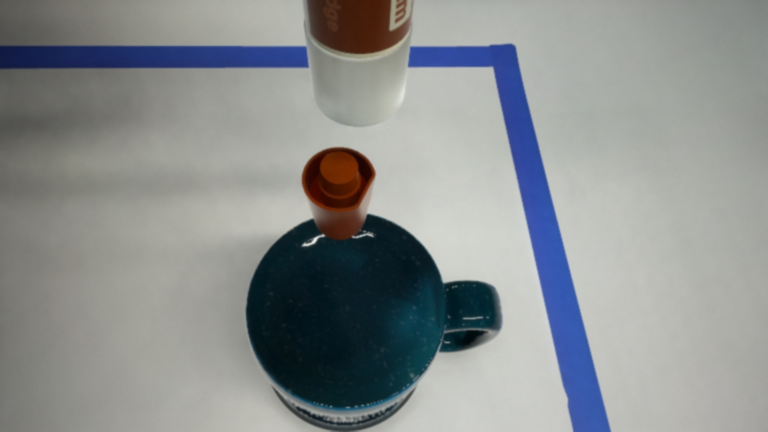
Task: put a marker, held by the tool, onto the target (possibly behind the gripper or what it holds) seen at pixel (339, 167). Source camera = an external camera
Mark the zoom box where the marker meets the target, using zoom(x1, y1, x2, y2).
zoom(230, 0, 530, 300)
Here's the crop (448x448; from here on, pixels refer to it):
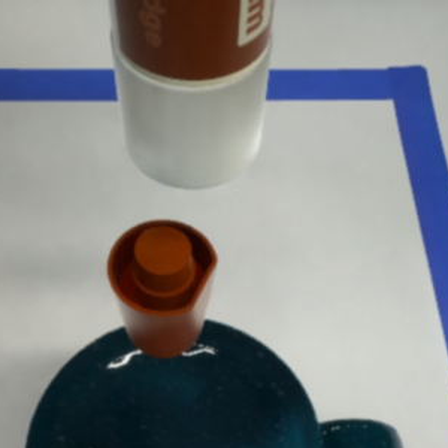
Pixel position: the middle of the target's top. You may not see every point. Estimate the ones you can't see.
(163, 249)
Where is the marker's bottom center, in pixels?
(191, 136)
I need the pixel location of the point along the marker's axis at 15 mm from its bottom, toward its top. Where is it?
(191, 41)
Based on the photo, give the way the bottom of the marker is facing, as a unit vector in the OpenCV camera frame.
[-0.05, 0.48, 0.88]
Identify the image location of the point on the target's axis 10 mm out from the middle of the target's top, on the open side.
(162, 214)
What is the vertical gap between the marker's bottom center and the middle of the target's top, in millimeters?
26.1 mm
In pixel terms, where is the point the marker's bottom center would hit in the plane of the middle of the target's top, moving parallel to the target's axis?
(186, 243)
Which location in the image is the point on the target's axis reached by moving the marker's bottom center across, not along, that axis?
(162, 143)
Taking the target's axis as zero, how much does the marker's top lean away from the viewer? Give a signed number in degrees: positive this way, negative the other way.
3
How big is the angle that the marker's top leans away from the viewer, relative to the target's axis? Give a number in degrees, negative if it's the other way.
3
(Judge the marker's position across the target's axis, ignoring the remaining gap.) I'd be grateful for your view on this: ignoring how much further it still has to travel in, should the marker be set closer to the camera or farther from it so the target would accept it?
closer
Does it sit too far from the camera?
Yes.
